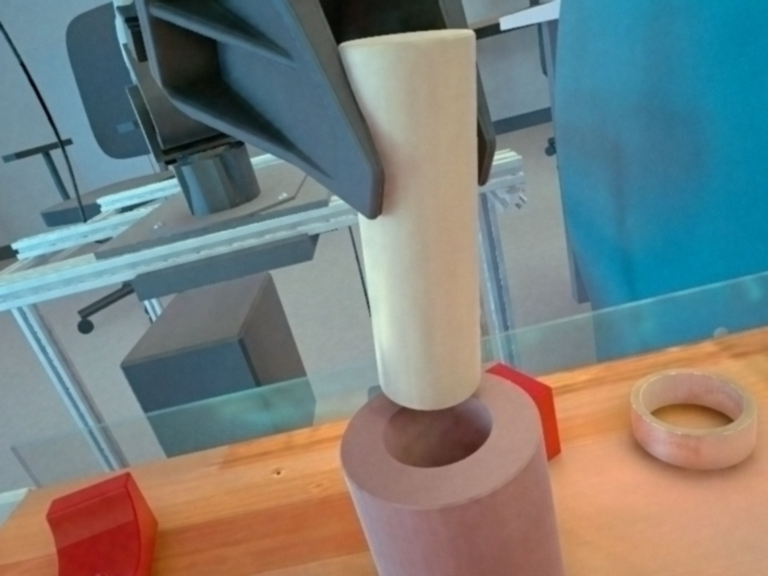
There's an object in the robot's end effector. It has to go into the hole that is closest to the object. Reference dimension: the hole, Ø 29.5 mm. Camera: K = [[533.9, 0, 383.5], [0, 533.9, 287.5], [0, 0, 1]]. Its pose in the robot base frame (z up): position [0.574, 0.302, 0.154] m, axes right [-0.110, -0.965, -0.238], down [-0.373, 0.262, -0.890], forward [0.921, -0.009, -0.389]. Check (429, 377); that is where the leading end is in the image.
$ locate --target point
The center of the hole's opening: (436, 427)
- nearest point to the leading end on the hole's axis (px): (432, 411)
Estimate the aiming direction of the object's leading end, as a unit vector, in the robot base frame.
[0.10, 0.13, -0.99]
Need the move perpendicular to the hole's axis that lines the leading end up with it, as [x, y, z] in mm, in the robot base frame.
[-15.3, 2.2, 0.0]
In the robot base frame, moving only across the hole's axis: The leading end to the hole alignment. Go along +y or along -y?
+y
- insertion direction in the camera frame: [0.24, 0.89, 0.39]
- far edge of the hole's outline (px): (428, 395)
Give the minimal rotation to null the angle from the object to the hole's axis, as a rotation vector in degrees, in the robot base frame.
[-8, 6, 0]
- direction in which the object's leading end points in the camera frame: [0.10, 0.88, 0.47]
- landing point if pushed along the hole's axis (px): (433, 392)
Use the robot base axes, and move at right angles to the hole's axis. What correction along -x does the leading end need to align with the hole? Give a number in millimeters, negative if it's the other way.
+15
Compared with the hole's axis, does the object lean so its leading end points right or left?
left
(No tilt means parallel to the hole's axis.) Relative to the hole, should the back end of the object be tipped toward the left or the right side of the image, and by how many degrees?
Toward the left side, 8 degrees
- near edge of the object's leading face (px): (437, 411)
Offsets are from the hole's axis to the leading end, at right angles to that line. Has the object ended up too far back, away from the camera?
Yes
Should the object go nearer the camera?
Yes
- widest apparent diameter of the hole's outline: 112 px
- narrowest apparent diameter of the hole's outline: 72 px
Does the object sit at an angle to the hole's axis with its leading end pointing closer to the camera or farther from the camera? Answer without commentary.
farther
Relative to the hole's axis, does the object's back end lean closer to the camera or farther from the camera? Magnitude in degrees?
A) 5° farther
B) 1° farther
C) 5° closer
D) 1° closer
C
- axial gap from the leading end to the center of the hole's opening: 5 mm
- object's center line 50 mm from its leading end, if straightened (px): (388, 213)
